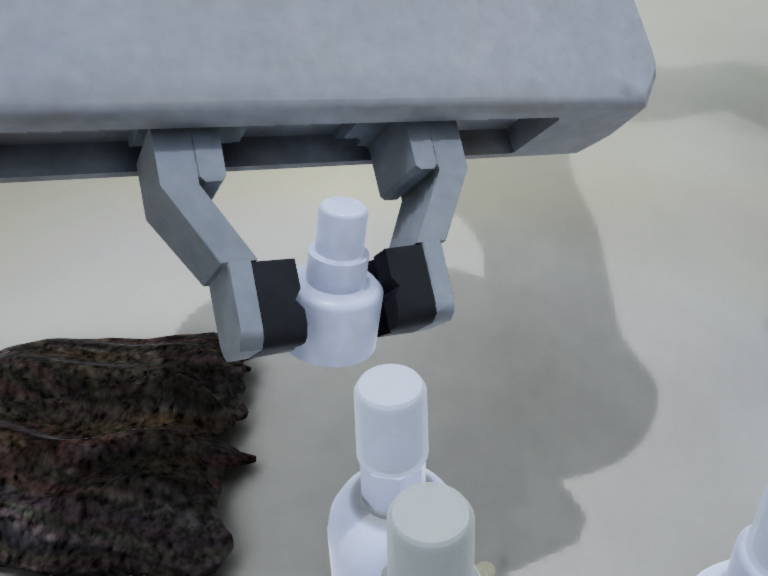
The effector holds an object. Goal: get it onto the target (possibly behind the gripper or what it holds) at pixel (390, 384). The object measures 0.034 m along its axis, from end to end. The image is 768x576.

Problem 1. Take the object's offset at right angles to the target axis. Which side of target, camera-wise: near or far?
Far.

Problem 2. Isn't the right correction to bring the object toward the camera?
Yes

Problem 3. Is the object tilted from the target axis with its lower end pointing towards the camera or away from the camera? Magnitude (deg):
3° towards

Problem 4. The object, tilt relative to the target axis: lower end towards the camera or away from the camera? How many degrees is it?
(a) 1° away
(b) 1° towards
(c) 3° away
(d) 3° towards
d

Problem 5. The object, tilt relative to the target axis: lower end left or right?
Left
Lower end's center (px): [328, 339]
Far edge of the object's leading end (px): [328, 313]
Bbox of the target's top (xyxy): [355, 362, 424, 407]
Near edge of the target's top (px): [392, 407]
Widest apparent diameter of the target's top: 69 px
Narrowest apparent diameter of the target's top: 45 px
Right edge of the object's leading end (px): [375, 342]
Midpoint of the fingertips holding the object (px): [344, 345]
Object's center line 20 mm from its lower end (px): [337, 263]
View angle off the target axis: 50°
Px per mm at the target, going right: 4.2
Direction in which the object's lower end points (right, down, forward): [-0.13, 0.86, 0.50]
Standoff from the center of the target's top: 12 mm
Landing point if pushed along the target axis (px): [332, 380]
